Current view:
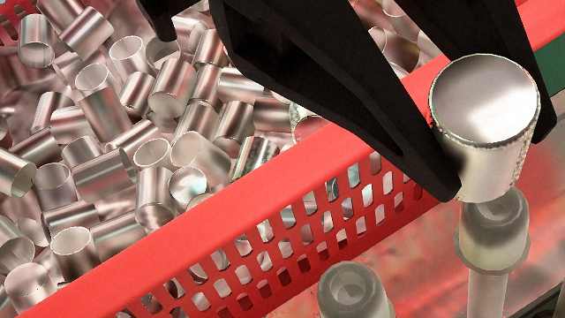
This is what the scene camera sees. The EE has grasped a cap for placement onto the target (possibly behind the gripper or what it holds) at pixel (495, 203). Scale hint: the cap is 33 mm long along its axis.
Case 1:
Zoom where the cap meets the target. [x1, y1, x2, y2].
[295, 0, 565, 270]
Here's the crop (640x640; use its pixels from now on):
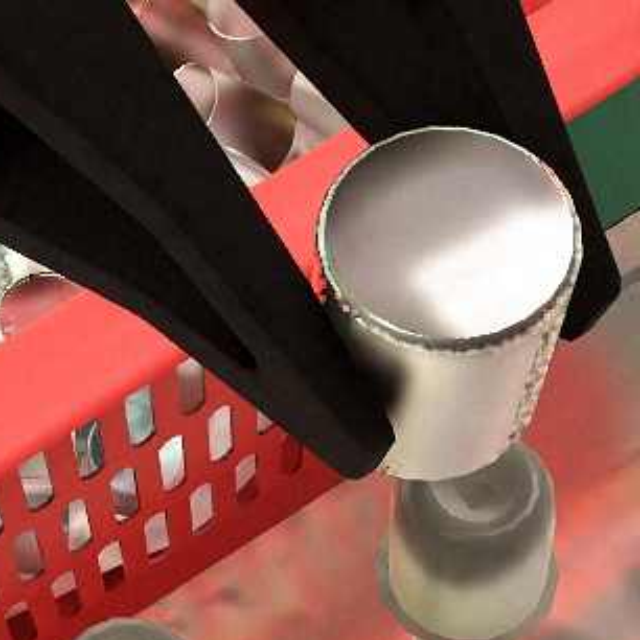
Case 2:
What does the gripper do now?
Swing the cap's back end 4° left and 5° away from the camera, pivoting on its lower end. Shift the cap 6.6 mm right and 5.3 mm away from the camera. Then guide it straight on.
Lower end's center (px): (421, 374)
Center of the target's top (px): (474, 482)
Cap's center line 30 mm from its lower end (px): (446, 242)
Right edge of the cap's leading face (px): (539, 383)
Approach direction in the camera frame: [0.18, 0.51, 0.84]
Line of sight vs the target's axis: 28°
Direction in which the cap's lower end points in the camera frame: [0.12, 0.43, 0.89]
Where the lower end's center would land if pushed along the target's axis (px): (418, 517)
